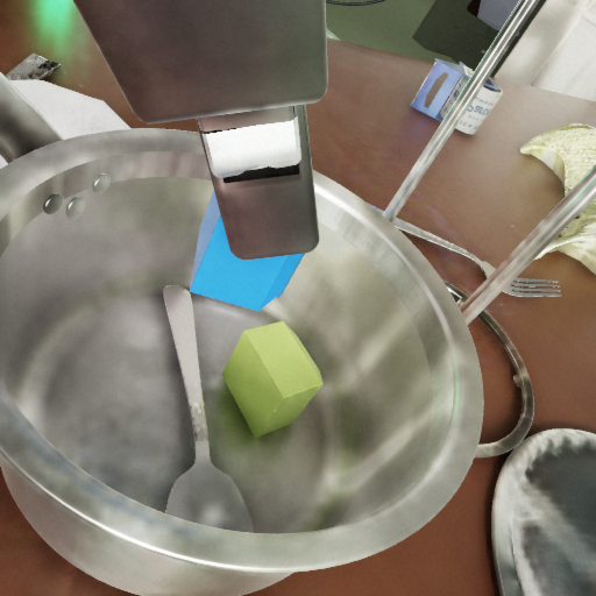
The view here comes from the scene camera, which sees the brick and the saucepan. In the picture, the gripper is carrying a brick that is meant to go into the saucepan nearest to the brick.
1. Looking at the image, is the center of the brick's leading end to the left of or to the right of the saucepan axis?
Left
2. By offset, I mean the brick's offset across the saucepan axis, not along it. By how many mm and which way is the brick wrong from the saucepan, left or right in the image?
8.4 mm left
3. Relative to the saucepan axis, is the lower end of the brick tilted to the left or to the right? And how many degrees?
1° left
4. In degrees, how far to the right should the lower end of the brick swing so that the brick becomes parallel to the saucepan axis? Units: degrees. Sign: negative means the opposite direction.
1
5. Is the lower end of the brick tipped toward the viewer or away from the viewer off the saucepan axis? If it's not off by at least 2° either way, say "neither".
Toward
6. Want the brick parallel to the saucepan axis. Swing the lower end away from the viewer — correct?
Yes
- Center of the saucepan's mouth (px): (255, 281)
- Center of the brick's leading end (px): (230, 267)
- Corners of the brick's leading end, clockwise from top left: (200, 225), (264, 246), (265, 314), (189, 292)
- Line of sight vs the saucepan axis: 48°
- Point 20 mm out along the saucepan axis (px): (279, 231)
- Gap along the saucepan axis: 2.3 mm
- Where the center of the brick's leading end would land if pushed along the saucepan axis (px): (228, 272)
